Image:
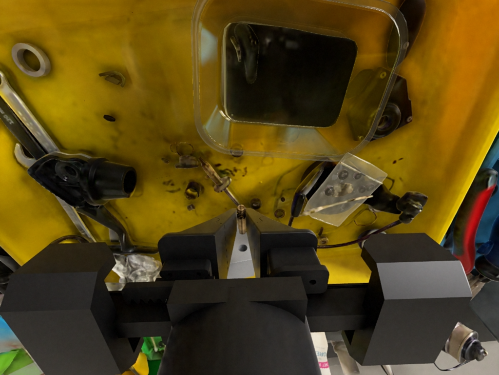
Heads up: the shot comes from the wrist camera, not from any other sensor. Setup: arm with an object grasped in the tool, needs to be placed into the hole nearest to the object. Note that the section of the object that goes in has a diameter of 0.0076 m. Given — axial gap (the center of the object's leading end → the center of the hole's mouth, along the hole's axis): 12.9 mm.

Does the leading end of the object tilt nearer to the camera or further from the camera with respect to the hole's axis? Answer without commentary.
Further

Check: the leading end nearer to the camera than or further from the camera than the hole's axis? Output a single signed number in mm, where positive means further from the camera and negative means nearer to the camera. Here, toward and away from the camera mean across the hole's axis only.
8.0

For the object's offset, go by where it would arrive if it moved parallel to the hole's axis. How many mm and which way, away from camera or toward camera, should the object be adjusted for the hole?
8.0 mm toward the camera.

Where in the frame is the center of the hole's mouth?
[242, 248]

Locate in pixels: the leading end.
[242, 231]

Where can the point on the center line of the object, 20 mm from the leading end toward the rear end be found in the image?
[241, 217]

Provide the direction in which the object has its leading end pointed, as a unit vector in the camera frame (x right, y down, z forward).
[0.01, 0.72, 0.69]

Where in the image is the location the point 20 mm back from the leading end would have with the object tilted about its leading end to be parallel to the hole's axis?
[242, 214]
